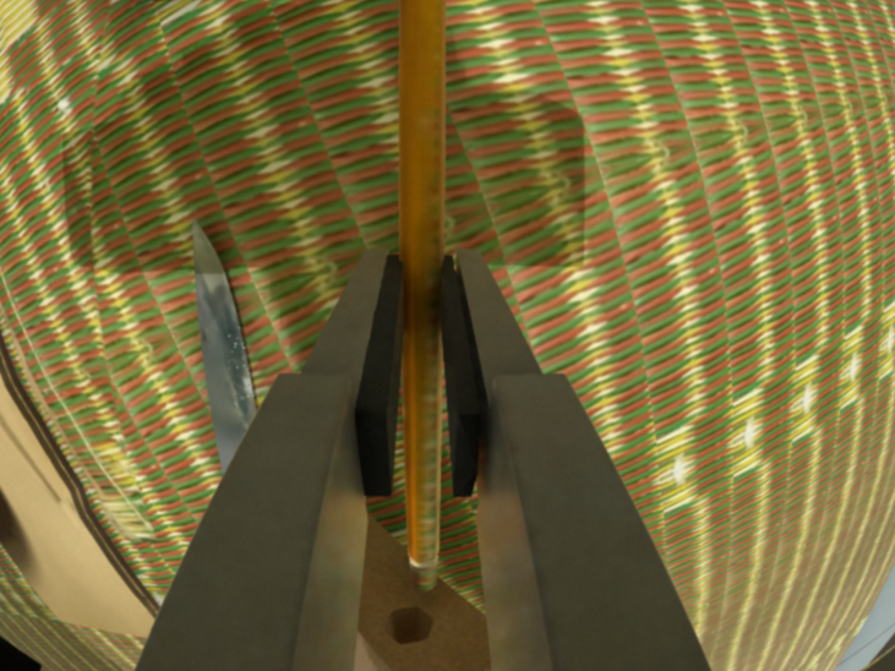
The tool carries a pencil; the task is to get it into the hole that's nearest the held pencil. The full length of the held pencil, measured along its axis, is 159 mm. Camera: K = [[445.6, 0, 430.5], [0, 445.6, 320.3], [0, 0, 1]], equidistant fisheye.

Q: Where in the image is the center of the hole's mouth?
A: x=408, y=624

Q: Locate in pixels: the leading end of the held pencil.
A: x=423, y=583

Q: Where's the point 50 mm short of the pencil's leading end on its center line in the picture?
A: x=422, y=438

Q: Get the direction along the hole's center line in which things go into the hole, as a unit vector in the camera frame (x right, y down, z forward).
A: [0.00, 0.96, 0.27]

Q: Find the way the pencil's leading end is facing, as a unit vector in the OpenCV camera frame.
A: [0.00, 0.94, 0.34]

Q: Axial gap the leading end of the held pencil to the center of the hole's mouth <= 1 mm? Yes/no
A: no

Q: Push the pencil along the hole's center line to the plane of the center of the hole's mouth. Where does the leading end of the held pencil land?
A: x=424, y=597

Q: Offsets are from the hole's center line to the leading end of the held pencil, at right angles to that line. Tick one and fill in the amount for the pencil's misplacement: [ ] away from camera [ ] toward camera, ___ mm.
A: Away from camera, 10 mm

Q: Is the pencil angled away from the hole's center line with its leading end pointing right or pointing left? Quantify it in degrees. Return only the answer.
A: 0°

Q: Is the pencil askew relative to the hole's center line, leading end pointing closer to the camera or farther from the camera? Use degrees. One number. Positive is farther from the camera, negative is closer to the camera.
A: 4

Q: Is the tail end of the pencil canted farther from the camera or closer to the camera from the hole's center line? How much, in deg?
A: closer, 4°

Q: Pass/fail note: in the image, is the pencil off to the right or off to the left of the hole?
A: Off to the right

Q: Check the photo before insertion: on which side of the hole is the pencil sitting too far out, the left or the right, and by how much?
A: The right, 4 mm
